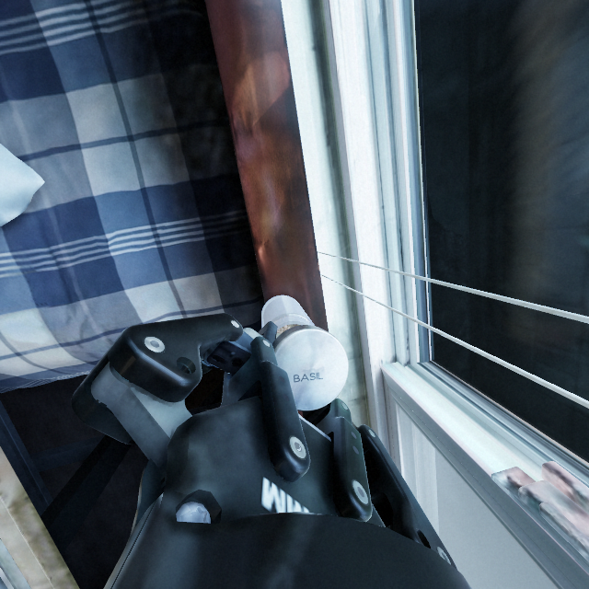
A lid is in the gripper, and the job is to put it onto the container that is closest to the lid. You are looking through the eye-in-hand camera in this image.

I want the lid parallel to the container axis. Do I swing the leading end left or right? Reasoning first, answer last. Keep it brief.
Leading end at (303, 362)
10 mm back along its center line: (308, 368)
If it were straight, that would be at (307, 371)
The difference has a component of 2.4 px right
At about 1.87 px/mm, that's 2.4 / 1.87 = 1.3 mm
Its back end leans asin(1.3 / 10) = 7° that way, so its leading end points left
Answer: right
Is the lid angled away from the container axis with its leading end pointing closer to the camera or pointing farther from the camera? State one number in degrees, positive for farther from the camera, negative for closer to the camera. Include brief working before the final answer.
Leading end at (303, 362)
10 mm back along its center line: (308, 368)
If it were straight, that would be at (307, 371)
The difference has a component of 2.3 px closer to the camera
At about 1.69 px/mm, that's 2.3 / 1.69 = 1.4 mm
Its back end leans asin(1.4 / 10) = 8° that way, so its leading end points farther from the camera
Answer: 8
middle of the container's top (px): (293, 347)
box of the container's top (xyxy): [266, 321, 319, 372]
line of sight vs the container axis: 24 degrees
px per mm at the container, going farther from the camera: 1.3
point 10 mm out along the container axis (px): (295, 353)
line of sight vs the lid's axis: 22 degrees
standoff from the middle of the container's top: 31.9 mm
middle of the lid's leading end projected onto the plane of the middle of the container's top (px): (295, 341)
